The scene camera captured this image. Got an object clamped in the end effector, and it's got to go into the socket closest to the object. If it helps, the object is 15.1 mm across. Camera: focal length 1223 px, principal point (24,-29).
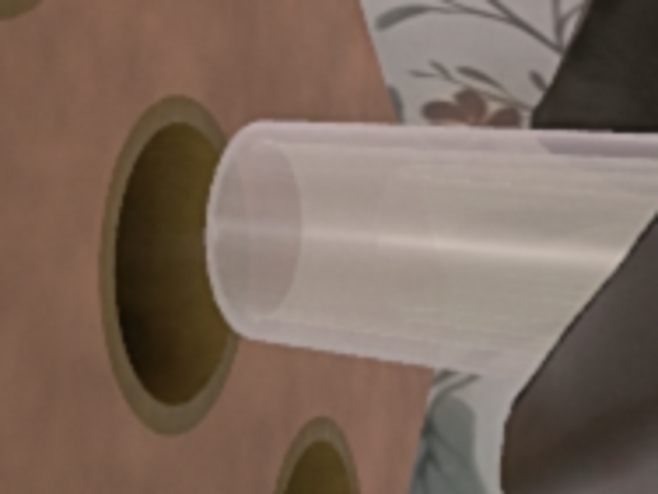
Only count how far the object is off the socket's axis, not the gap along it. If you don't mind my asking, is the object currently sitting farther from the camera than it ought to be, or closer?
farther

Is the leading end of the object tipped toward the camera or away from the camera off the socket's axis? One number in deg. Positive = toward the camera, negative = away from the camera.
-6

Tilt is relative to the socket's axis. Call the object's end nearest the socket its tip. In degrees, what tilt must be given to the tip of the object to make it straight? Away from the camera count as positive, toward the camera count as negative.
-6°

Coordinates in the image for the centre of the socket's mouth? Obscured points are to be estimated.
(182,260)

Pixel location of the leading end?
(260,228)

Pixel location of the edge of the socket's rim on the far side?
(239,262)

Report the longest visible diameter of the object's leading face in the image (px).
217 px

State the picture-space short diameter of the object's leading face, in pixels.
104 px

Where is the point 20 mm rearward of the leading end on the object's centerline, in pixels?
(555,254)

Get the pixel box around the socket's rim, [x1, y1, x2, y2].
[114, 123, 239, 405]

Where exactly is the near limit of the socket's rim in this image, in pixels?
(114,259)

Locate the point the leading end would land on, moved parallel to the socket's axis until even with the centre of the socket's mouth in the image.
(232,227)

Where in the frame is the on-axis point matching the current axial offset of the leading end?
(212,262)

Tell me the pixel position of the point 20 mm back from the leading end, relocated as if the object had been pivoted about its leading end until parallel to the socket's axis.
(563,241)

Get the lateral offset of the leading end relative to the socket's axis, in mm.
8.2 mm
